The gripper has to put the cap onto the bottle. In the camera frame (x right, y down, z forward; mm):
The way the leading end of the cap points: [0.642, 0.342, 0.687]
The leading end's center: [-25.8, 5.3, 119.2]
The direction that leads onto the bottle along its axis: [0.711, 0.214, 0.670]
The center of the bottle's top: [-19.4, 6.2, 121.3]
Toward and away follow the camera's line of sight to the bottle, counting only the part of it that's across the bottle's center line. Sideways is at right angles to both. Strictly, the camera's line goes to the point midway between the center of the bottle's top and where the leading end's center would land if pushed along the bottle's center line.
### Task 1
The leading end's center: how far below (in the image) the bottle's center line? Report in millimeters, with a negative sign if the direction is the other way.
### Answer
0.7
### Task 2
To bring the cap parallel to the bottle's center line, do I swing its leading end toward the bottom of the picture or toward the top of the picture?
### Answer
up
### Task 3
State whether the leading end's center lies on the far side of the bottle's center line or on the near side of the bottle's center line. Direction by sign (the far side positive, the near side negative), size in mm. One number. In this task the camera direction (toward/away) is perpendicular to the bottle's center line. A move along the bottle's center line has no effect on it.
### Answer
2.8
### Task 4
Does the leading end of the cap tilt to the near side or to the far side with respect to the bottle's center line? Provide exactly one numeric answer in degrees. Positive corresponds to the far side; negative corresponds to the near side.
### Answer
2.8
